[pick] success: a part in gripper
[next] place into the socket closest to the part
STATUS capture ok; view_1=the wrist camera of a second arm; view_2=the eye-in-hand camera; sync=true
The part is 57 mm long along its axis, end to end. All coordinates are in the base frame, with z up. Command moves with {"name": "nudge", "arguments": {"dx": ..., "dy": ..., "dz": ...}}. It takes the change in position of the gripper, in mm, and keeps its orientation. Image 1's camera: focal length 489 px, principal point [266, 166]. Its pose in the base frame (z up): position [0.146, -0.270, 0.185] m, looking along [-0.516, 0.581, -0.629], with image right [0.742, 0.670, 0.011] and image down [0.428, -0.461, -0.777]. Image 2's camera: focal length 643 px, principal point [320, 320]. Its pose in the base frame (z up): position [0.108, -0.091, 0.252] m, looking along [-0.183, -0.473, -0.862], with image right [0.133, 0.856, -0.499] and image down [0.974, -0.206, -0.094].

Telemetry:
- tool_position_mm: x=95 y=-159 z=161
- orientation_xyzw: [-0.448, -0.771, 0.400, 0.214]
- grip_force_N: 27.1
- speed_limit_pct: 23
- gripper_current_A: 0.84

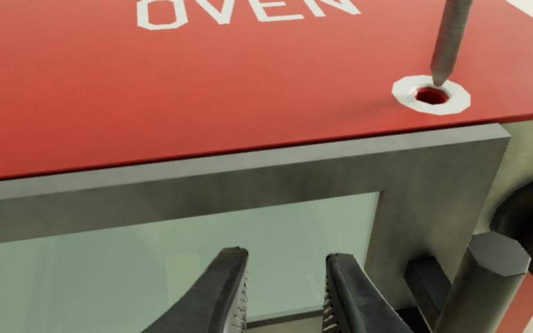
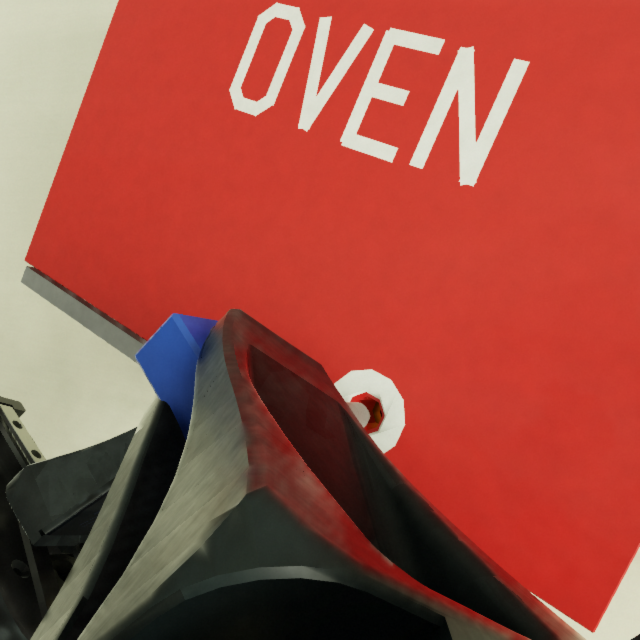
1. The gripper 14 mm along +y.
{"name": "nudge", "arguments": {"dx": 0, "dy": 14, "dz": 0}}

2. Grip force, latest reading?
27.1 N
